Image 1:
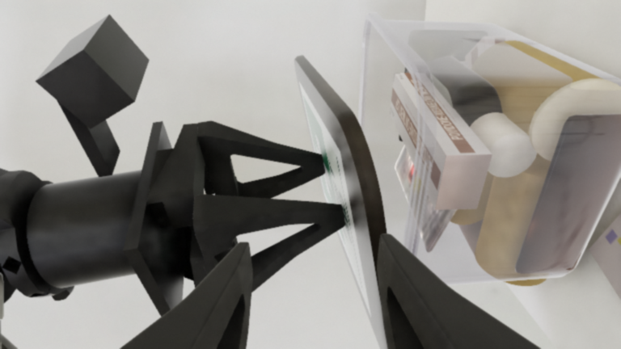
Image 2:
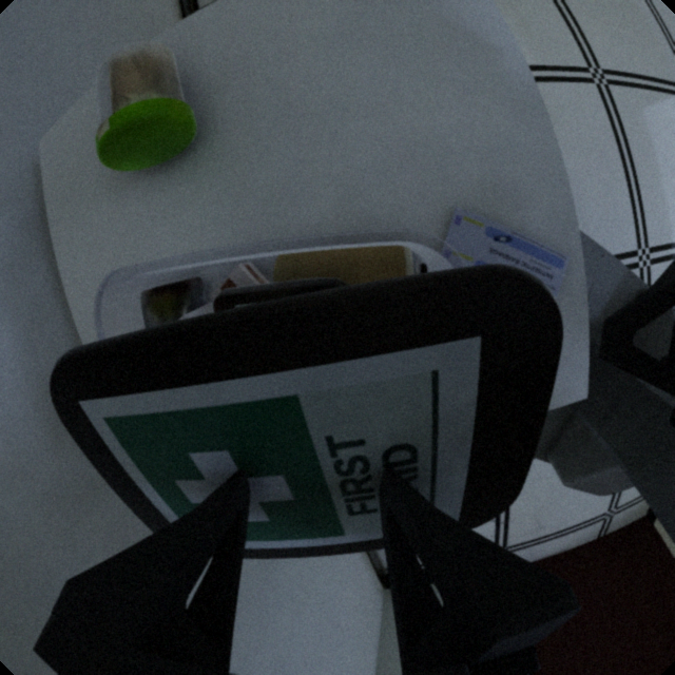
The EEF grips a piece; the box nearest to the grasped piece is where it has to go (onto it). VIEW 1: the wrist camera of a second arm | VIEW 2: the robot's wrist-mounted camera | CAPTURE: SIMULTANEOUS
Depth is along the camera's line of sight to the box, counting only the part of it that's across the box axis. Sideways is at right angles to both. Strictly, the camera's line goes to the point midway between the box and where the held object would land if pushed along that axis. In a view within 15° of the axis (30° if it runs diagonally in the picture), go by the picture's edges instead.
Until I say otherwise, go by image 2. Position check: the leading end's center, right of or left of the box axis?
right
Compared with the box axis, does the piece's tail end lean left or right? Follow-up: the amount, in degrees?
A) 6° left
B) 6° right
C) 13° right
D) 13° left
C
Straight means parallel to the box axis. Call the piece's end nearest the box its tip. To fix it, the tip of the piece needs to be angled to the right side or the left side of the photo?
It needs to be angled to the right side.
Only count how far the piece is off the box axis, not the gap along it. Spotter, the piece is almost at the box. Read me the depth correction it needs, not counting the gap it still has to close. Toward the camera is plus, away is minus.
+1 mm
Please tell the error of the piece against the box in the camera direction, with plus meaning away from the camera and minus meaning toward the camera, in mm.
+1 mm
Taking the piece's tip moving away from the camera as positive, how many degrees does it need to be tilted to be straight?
3°
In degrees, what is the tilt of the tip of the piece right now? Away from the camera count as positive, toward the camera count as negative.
-3°
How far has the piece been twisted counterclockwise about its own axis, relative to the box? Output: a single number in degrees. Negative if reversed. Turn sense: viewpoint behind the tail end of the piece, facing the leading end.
5
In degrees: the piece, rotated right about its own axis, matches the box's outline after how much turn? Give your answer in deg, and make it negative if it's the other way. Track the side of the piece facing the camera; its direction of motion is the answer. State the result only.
5
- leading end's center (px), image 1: (340,180)
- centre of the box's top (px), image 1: (375,135)
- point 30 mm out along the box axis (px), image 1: (328,136)
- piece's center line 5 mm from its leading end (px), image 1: (332,182)
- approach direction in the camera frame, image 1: [1.00, -0.02, -0.01]
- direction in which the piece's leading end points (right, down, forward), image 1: [0.97, -0.25, 0.04]
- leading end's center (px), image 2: (301,471)
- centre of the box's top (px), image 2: (253,398)
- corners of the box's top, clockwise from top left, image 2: (83,277), (479,225), (458,506), (148,479)
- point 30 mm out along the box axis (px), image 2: (222,438)
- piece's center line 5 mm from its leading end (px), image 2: (300,481)
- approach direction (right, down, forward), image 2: [0.14, -0.31, 0.94]
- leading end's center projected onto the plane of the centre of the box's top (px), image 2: (314,435)
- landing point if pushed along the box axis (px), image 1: (379,179)
